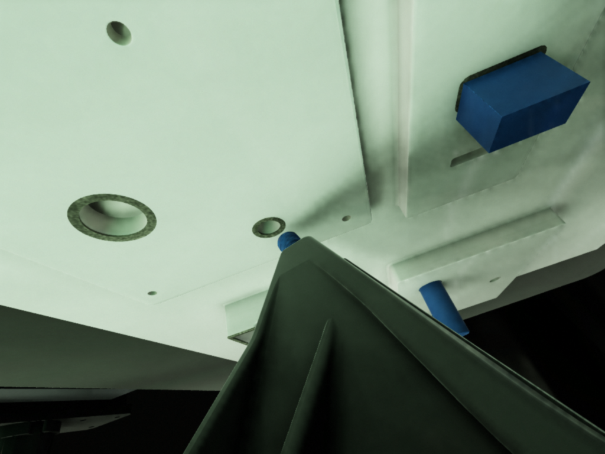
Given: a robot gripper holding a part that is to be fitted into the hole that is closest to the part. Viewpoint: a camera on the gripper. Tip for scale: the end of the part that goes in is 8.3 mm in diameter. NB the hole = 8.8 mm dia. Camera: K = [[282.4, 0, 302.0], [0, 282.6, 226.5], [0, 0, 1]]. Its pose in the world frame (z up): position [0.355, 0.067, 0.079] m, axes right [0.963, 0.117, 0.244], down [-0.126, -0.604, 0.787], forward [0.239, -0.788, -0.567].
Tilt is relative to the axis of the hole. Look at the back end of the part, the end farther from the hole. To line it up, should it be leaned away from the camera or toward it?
Away
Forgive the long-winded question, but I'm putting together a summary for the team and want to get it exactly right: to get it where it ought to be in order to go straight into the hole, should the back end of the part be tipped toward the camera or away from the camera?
Away
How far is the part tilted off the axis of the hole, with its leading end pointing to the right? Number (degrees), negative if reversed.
-10.4
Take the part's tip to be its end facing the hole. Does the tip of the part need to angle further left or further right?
Further right
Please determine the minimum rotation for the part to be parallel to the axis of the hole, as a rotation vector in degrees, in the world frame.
[34, -5, 0]
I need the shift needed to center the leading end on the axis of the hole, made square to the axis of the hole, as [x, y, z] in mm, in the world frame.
[-5.5, -0.9, 0.0]
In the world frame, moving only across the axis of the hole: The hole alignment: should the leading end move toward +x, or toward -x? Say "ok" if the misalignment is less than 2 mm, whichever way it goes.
-x
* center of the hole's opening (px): (269, 228)
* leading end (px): (287, 241)
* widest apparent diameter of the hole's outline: 24 px
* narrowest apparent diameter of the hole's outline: 14 px
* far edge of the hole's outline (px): (271, 234)
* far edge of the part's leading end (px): (291, 250)
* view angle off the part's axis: 27.6 deg
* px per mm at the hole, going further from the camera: 1.6
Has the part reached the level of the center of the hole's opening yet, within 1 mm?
no
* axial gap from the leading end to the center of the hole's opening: 7.7 mm
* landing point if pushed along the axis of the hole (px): (283, 224)
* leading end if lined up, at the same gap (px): (272, 244)
